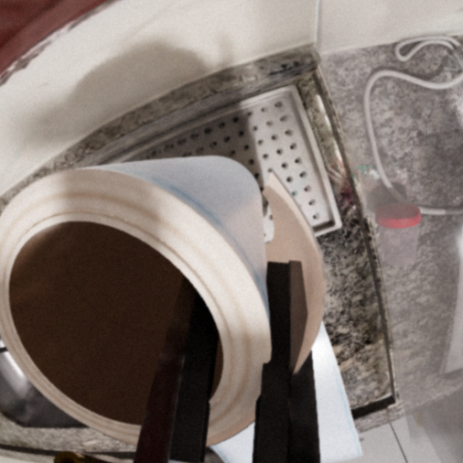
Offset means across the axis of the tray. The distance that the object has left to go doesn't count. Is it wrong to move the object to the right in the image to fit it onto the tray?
Yes
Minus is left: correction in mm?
-52.1 mm
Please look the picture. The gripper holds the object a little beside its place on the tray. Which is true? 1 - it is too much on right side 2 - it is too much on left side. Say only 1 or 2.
1
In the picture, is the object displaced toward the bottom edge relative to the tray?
No
